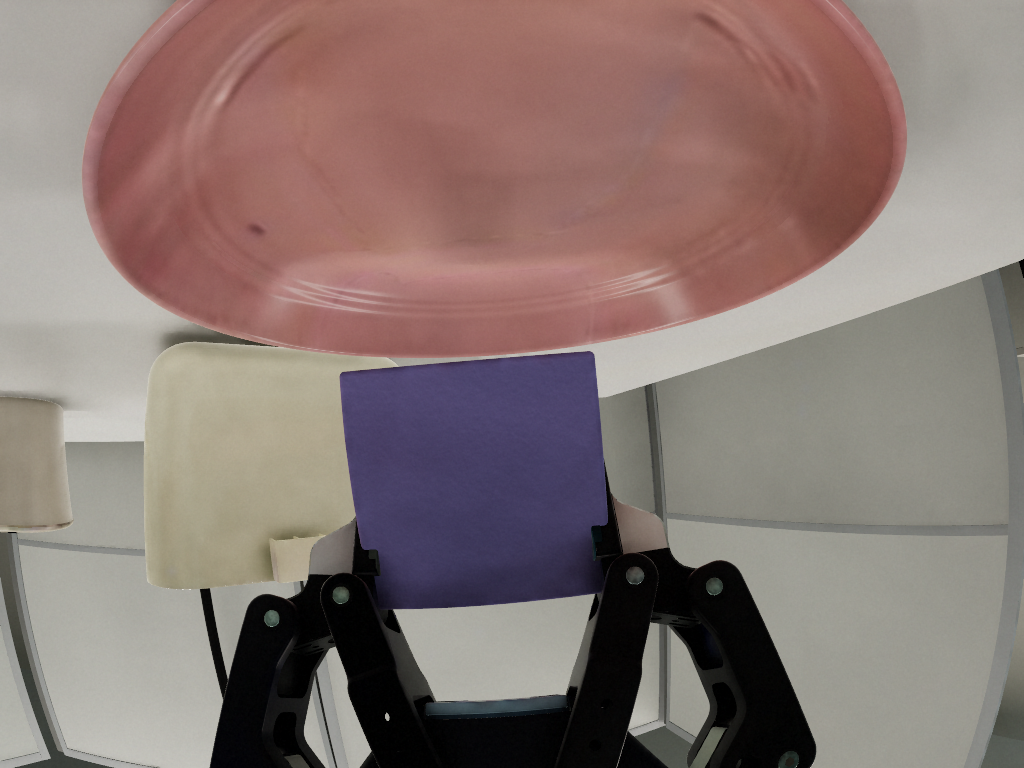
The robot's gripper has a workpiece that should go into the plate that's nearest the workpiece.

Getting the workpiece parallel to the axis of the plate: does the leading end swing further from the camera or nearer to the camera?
Further

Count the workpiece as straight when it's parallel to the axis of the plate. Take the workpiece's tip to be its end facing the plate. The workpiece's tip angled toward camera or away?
toward

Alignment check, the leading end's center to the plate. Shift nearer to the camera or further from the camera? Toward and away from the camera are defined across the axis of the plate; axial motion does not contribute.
Nearer

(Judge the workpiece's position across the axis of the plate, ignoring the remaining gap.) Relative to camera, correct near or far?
Near

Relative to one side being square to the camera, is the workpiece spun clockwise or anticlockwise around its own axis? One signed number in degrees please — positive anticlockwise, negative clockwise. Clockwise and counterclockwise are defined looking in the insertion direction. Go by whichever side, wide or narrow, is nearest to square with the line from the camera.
3

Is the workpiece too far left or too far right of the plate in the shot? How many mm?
Left, 11 mm

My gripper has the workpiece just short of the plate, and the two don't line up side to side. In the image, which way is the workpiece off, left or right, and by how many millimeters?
Left, 11 mm
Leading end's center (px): (471, 364)
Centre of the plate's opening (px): (504, 275)
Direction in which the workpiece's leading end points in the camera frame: [-0.08, -1.00, -0.01]
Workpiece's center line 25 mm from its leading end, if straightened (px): (478, 451)
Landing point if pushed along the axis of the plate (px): (467, 300)
